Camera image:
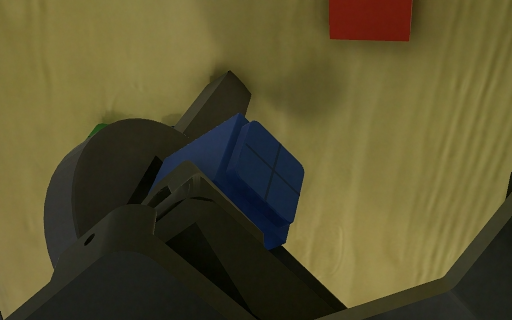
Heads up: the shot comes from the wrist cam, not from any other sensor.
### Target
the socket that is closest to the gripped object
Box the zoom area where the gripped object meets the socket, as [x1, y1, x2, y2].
[70, 20, 370, 320]
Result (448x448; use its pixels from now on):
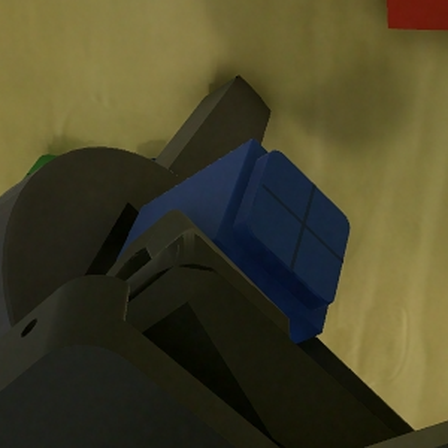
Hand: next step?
Turn the gripped object 4 degrees clockwise, as seen from its rear end. Then push it straight in.
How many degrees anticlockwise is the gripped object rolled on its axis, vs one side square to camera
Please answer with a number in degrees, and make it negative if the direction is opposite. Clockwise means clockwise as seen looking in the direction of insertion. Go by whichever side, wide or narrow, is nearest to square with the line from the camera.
31
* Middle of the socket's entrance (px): x=153, y=301
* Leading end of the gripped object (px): x=168, y=294
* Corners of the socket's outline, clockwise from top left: x=128, y=201, x=225, y=298, x=180, y=408, x=66, y=305
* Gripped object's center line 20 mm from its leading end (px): x=227, y=264
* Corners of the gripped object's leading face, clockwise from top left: x=141, y=206, x=231, y=285, x=197, y=386, x=94, y=304
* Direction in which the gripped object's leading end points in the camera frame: [-0.72, 0.39, 0.58]
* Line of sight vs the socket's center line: 47 degrees
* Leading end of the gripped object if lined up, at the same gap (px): x=169, y=293
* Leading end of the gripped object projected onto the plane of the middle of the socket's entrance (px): x=153, y=302
